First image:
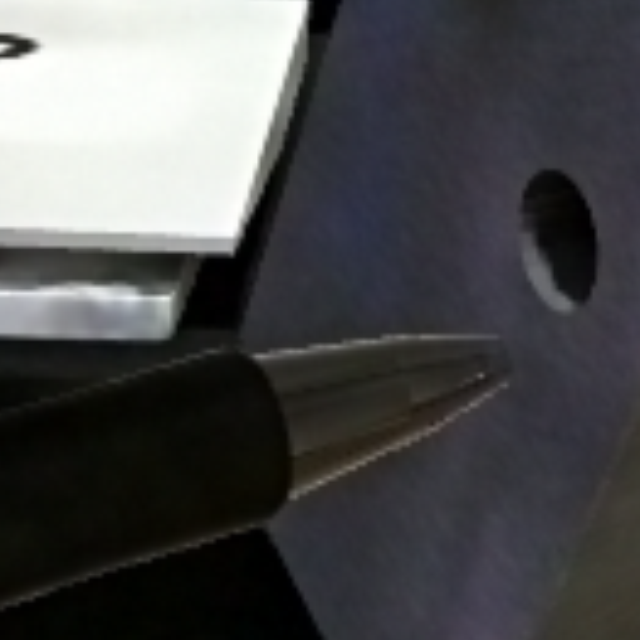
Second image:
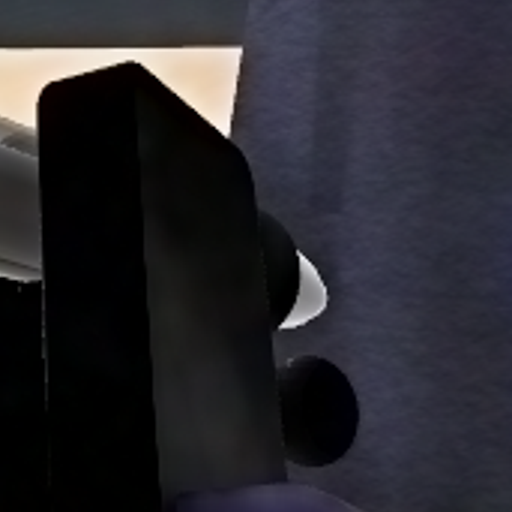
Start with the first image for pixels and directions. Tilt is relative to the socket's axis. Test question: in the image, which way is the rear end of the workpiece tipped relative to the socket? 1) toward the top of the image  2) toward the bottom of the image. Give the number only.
2
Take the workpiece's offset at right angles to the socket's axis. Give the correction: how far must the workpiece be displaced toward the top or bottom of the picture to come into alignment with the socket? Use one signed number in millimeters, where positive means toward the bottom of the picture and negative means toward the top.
-7.0 mm
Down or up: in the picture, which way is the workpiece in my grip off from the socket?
down
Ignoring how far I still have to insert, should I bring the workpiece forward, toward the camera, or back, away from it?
I should bring it forward.
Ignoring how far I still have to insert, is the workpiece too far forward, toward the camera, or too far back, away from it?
It's too far back.
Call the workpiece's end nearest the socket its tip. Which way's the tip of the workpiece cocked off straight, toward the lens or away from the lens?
Toward
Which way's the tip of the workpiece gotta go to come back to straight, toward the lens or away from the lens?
Away
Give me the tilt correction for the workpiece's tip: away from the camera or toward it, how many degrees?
Away from the camera, 3°
